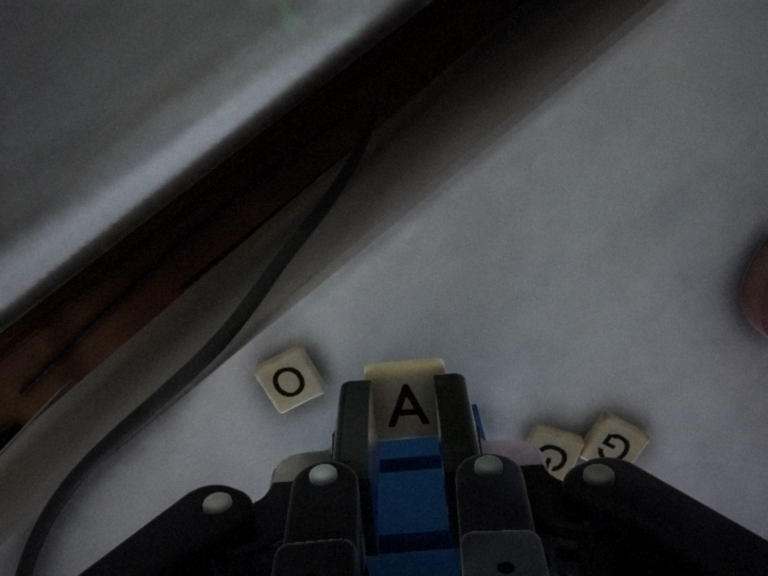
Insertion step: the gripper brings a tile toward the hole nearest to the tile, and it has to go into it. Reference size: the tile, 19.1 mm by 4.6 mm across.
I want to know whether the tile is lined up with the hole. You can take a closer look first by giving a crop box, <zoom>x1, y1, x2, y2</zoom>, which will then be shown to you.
<zoom>250, 276, 550, 576</zoom>
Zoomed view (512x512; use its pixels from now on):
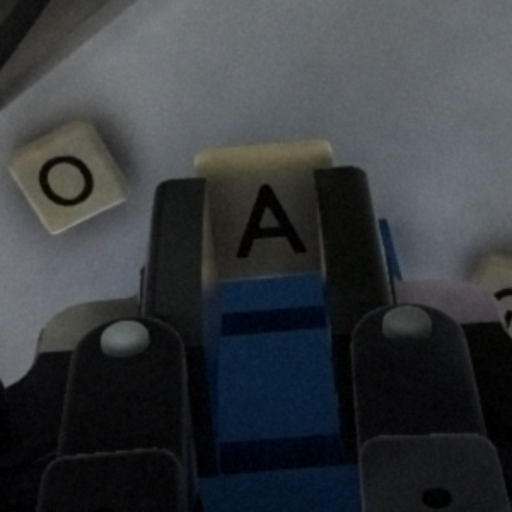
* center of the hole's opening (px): (289, 453)
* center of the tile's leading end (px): (273, 272)
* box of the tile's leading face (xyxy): [206, 258, 341, 286]
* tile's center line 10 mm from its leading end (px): (267, 209)
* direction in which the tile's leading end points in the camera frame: [0.09, 0.95, 0.31]
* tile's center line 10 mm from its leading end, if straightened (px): (267, 209)
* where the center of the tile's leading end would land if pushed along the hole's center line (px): (292, 469)
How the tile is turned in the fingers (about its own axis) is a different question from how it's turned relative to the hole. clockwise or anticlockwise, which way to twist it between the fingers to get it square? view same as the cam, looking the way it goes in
clockwise
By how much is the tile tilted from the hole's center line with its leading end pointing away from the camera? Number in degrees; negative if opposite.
0
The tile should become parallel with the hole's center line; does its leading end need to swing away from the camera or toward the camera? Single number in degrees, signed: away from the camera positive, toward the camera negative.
0
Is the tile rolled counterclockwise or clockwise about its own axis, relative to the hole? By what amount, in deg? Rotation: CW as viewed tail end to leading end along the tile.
counterclockwise, 1 degree
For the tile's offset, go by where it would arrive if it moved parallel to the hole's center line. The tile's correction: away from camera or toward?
Away from the camera.
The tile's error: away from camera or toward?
Toward the camera.
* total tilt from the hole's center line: 0 degrees
